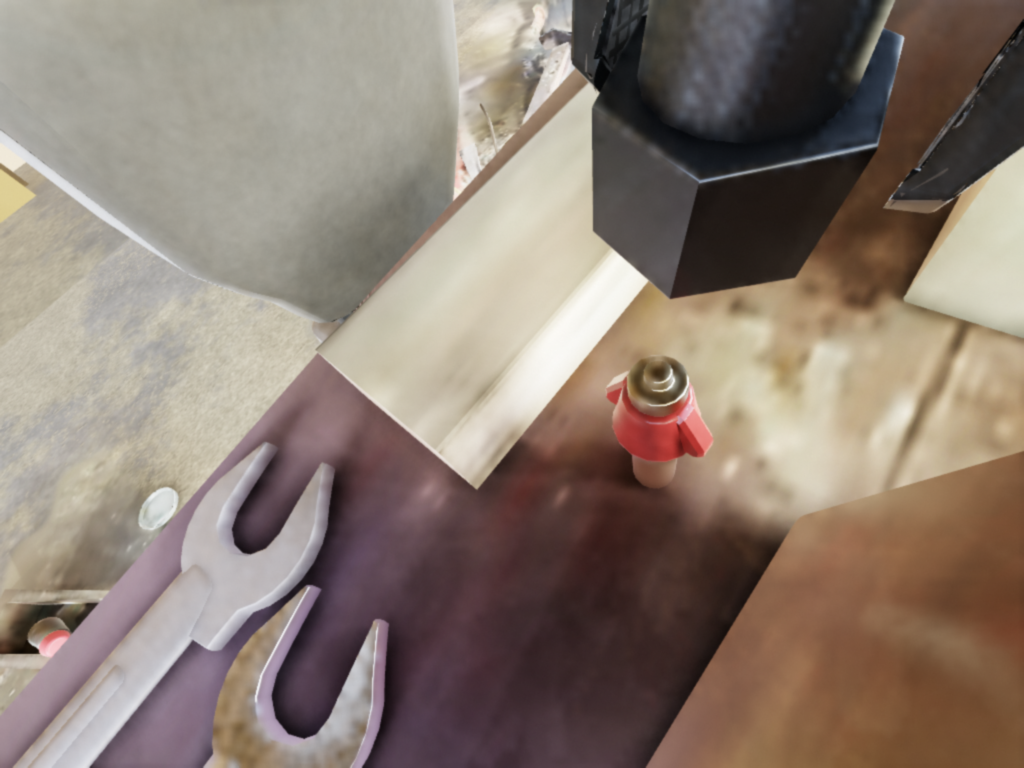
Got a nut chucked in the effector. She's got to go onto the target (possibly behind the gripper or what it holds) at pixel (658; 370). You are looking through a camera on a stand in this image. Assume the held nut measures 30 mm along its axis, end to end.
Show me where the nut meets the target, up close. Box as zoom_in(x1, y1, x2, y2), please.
zoom_in(480, 0, 990, 510)
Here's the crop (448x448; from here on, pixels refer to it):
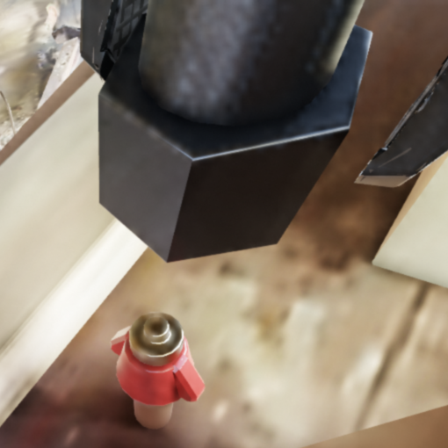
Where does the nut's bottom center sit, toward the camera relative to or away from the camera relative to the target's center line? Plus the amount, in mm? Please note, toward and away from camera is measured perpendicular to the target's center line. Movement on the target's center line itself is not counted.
away, 1 mm
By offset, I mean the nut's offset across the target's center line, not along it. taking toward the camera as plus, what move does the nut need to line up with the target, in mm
+1 mm
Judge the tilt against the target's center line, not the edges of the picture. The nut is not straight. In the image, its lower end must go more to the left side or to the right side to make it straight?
right
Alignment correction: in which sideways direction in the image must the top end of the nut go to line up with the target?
Left
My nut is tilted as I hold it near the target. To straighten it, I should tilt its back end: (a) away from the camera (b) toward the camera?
a
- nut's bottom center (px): [195, 187]
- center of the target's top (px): [156, 325]
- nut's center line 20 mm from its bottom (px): [245, 13]
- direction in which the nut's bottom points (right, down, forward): [0.17, 0.40, 0.90]
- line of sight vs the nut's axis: 44°
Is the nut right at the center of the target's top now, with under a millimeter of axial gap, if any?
no
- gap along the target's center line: 33 mm
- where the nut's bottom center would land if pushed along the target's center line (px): [178, 321]
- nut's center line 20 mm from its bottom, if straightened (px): [219, 5]
